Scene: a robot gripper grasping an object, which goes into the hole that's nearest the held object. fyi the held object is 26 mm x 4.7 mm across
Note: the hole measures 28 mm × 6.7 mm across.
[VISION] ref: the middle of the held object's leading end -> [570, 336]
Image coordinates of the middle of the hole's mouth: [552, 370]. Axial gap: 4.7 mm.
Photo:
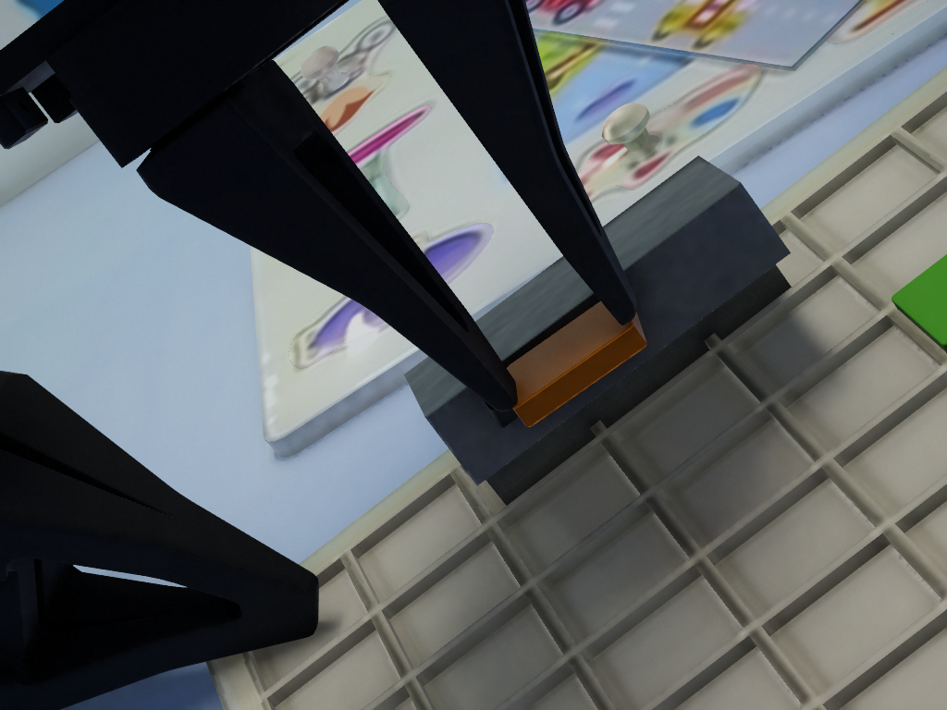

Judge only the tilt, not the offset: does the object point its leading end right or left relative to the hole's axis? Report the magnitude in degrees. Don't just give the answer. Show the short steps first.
Leading end at [570, 336]
20 mm back along its center line: [577, 367]
If it were straight, that would be at [587, 358]
The difference has a component of 9.9 px left
At about 5.57 px/mm, that's 9.9 / 5.57 = 1.8 mm
Its back end leans asin(1.8 / 20) = 5° that way, so its leading end points right
Answer: right, 5°

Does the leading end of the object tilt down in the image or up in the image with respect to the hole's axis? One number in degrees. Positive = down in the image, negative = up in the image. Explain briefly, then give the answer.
Leading end at [570, 336]
20 mm back along its center line: [577, 367]
If it were straight, that would be at [587, 358]
The difference has a component of 9.8 px down in the image
At about 5.53 px/mm, that's 9.8 / 5.53 = 1.8 mm
Its back end leans asin(1.8 / 20) = 5° that way, so its leading end points up in the image
Answer: -5

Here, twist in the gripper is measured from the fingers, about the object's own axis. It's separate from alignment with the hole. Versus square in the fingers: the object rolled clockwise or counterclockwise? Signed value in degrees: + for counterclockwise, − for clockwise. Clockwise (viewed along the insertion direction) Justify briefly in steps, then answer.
Across its leading end, its midline runs from [512, 376] to [628, 296]
Square in the fingers, that would run from [514, 378] to [627, 294]
So it's rolled about 1° clockwise
Answer: -1

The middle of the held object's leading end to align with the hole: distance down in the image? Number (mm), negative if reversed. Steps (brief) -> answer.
Leading end at [570, 336], hole at [552, 370]
Gap along the axis ≈ 4.7 mm
Pushed straight in, it lands at [566, 331]
Its miss has a component of 38.2 px up in the image
Scale that way ≈ 5.28 px/mm
Offset = 38.2 / 5.28 = 7.2 mm
Answer: 7.2

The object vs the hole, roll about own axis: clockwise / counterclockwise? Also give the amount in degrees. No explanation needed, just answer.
0°

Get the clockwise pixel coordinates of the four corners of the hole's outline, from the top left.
[481, 401], [602, 311], [622, 339], [502, 429]

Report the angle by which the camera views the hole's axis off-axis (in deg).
15°

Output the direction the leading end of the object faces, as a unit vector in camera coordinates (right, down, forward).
[-0.03, -0.28, 0.96]

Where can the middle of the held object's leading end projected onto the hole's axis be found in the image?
[555, 375]
